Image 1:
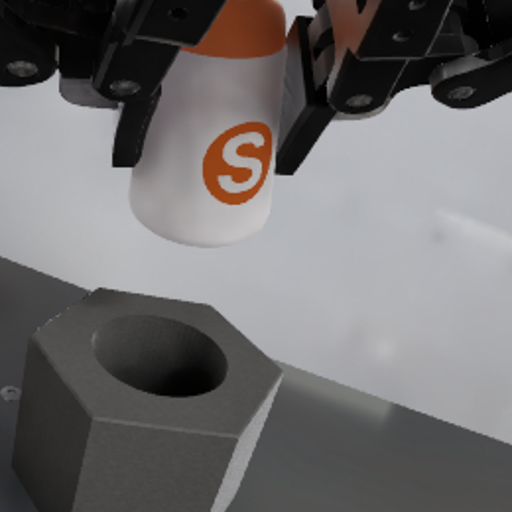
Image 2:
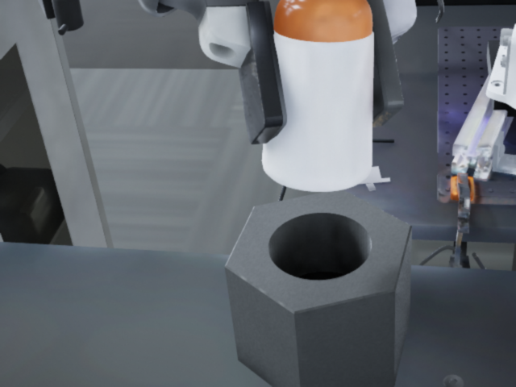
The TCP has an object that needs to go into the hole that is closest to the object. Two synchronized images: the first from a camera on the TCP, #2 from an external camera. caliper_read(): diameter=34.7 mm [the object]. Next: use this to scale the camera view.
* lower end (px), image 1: (197, 211)
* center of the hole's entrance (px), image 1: (160, 353)
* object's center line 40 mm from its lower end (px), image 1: (215, 59)
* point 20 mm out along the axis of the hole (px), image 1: (177, 287)
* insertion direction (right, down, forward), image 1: [-0.17, 0.88, 0.45]
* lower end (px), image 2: (316, 172)
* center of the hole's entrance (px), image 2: (319, 244)
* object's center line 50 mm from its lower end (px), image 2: (323, 16)
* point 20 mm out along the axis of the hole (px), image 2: (317, 199)
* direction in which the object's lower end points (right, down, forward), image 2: [-0.01, 0.90, 0.43]
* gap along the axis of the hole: 37 mm
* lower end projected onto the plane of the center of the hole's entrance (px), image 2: (321, 260)
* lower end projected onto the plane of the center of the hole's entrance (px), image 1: (165, 336)
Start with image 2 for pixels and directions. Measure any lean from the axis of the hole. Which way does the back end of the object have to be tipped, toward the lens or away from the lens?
Toward the lens
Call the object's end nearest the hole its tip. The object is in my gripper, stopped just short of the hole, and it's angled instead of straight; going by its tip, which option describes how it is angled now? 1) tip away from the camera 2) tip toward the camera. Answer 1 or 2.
2
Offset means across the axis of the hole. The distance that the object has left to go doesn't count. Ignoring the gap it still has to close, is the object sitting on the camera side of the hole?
Yes
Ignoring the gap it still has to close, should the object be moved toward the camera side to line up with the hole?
No
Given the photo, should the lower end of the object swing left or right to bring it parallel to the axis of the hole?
right
